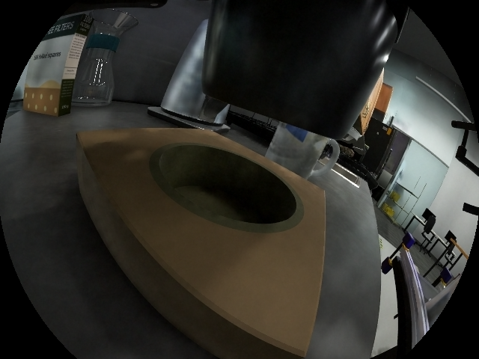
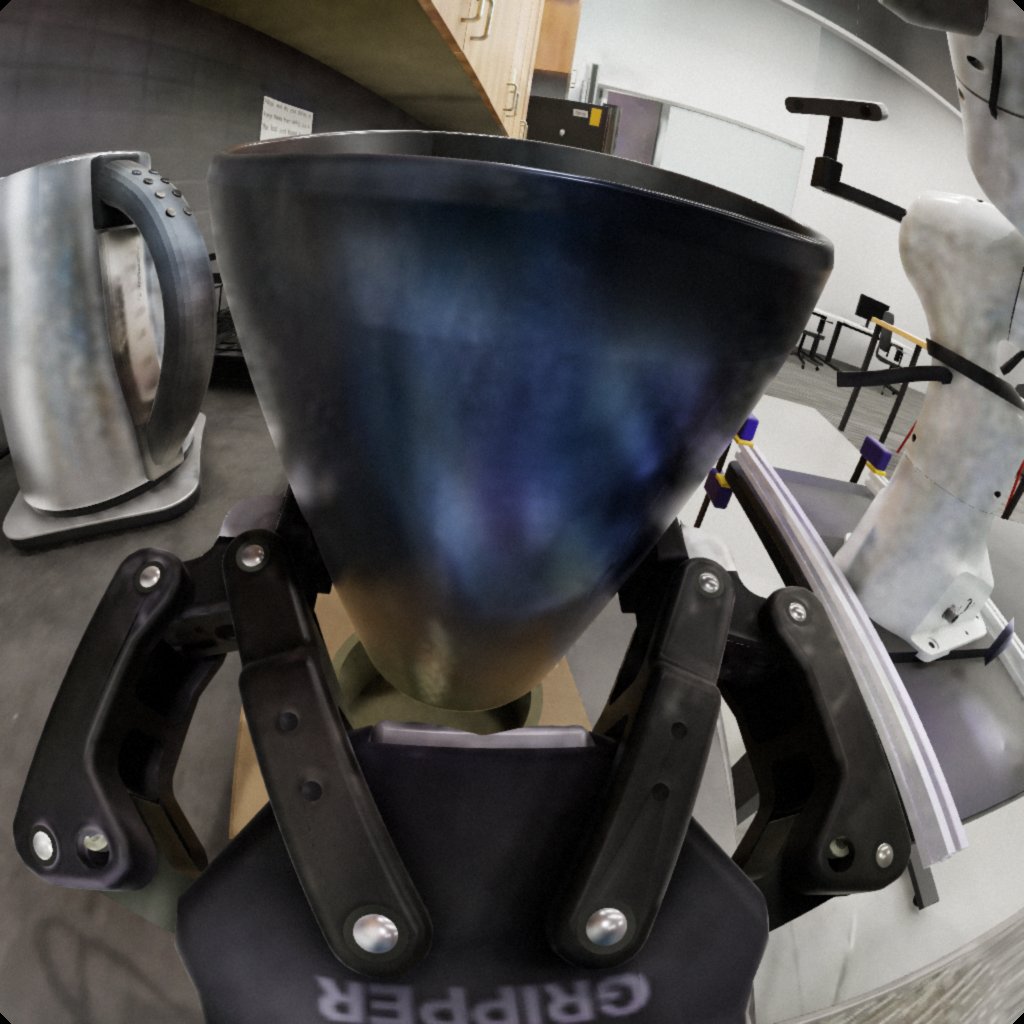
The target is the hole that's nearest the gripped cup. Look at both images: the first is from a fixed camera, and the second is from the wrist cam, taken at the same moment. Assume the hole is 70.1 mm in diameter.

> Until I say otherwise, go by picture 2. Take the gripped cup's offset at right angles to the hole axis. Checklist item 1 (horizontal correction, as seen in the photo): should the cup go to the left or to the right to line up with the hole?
Left
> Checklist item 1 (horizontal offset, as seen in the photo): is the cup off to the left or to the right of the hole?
Right
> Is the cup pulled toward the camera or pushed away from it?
pulled
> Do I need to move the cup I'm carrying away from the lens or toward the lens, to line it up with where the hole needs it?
I need to move it away from the lens.
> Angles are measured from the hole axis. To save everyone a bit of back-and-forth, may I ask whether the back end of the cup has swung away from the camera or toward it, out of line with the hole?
Toward
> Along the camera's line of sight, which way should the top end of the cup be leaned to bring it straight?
Away from the camera
